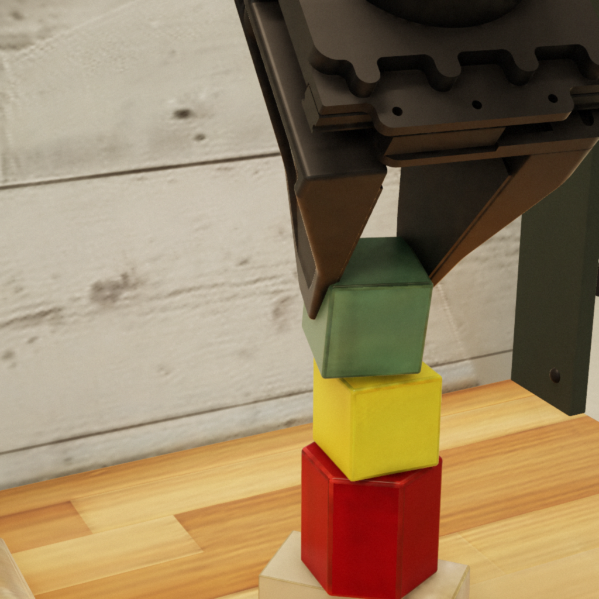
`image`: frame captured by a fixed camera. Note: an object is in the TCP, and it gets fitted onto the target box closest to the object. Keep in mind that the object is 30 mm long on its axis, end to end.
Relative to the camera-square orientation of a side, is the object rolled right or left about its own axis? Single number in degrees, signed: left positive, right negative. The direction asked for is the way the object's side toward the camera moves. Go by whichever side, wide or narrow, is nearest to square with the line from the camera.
-18
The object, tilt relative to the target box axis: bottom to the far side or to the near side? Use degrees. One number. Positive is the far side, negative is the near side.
9
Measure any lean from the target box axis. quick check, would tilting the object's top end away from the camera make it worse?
no
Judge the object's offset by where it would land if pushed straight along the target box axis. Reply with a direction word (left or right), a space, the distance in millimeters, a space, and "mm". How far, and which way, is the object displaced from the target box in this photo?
left 5.3 mm
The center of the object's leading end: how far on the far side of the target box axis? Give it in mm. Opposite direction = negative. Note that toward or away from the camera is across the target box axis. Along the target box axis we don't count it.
-1.1
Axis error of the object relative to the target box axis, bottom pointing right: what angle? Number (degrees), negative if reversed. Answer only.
-5
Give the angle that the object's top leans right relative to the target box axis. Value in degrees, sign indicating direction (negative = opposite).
5
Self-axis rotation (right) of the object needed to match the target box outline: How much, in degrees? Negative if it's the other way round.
9
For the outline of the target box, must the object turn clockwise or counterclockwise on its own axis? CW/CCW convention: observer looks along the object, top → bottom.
counterclockwise
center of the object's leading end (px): (359, 350)
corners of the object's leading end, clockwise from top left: (300, 327), (394, 322), (421, 375), (321, 380)
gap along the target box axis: 4.5 mm
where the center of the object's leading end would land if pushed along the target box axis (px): (359, 365)
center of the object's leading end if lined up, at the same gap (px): (377, 349)
